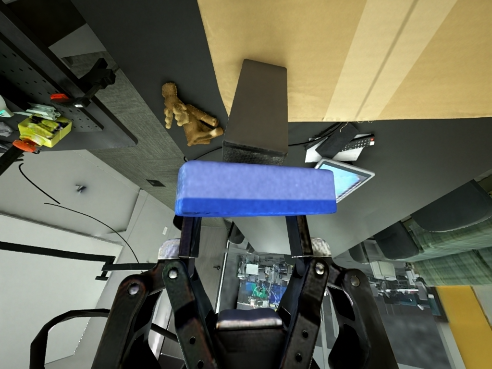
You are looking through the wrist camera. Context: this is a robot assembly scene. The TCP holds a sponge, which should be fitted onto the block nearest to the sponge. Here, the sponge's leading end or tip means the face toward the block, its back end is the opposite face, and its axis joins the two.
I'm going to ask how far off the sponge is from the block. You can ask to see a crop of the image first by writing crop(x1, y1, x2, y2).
crop(180, 50, 390, 260)
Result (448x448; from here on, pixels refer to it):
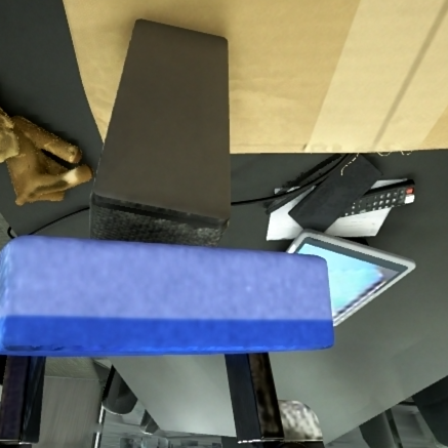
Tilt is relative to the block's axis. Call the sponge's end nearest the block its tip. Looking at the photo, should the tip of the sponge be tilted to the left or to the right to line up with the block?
To the right.
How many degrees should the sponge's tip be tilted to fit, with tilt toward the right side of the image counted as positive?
7°
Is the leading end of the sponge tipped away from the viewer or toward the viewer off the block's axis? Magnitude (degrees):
18° toward
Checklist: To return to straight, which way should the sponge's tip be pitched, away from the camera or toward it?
The tip should be pitched 18° away from the camera.
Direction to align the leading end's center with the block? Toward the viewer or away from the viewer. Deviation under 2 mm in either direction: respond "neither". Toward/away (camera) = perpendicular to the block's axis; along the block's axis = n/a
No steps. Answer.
neither
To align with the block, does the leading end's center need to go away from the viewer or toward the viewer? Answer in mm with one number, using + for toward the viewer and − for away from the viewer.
0
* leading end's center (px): (141, 294)
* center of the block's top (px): (154, 237)
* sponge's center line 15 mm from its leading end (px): (141, 338)
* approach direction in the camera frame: [0.12, -0.86, 0.50]
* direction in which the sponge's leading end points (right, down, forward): [0.00, -0.98, 0.21]
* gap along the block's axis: 25 mm
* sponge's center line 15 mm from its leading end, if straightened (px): (135, 334)
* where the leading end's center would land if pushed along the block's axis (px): (148, 237)
